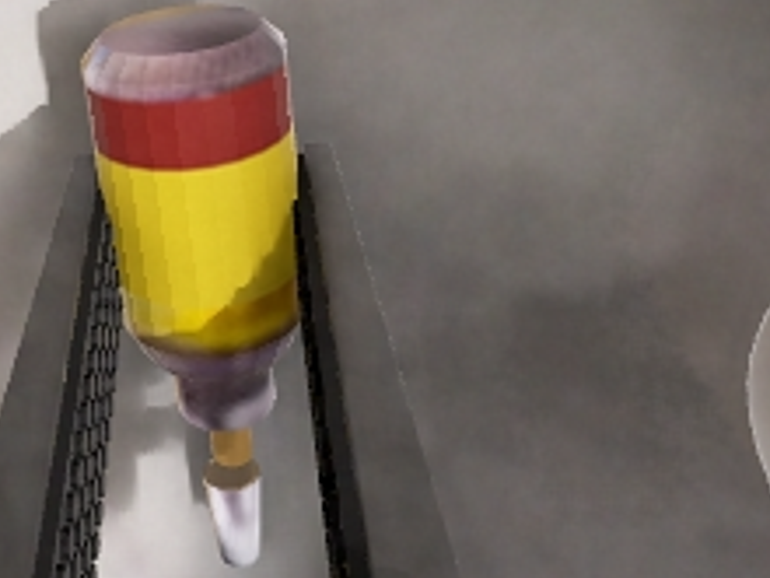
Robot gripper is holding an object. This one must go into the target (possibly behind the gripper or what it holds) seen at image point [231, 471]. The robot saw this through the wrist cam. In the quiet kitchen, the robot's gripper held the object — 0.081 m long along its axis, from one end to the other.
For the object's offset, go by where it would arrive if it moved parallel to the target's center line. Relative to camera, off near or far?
Near

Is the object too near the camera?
Yes

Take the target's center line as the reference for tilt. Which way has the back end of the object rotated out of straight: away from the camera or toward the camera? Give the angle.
Toward the camera, 7°
